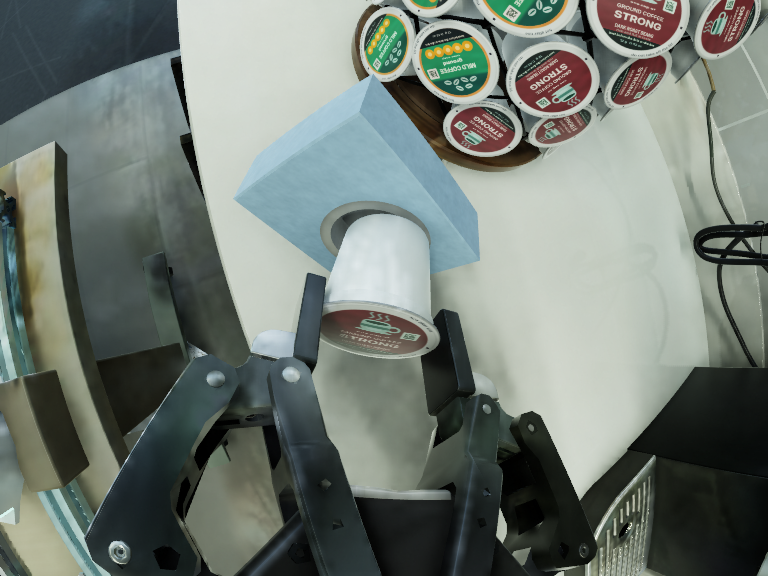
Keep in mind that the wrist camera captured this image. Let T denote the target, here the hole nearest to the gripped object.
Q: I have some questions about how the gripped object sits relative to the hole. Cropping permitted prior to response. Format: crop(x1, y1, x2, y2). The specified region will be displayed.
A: crop(280, 140, 490, 350)
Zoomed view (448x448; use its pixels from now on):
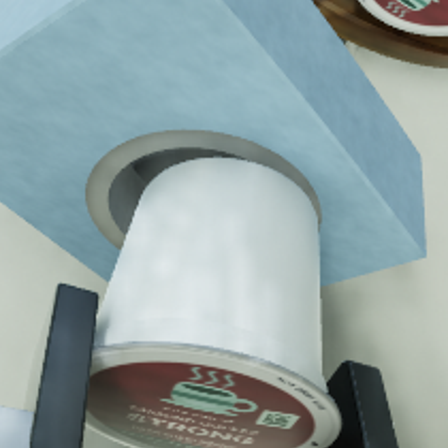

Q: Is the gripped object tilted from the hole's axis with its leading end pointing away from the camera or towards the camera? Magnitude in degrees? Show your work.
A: If it were straight, the gripped object would be seen about 52° from end-on
It's seen about 52° from end-on
Its rear end leans 52 - 52 = 0°
Answer: 0°

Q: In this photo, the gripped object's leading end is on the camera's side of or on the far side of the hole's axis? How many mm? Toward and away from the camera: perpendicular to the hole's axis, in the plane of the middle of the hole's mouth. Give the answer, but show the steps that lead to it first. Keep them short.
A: Leading end at (229, 214), hole at (201, 214)
Gap along the axis ≈ 1.2 mm
Pushed straight in, it lands at (229, 209)
Its miss has a component of 8.5 px towards the camera
Scale that way ≈ 3.02 px/mm
Offset = 8.5 / 3.02 = 2.8 mm
Answer: camera's side, 2.8 mm

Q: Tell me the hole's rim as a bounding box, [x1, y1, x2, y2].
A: [107, 147, 297, 268]

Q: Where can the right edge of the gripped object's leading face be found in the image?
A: (316, 230)

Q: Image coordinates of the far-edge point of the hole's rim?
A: (194, 267)

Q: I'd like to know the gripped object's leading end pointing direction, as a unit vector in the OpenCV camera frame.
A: [0.14, -0.85, 0.50]

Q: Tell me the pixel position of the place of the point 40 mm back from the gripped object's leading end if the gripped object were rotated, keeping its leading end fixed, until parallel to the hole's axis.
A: (202, 392)

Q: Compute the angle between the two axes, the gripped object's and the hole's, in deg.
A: 1°
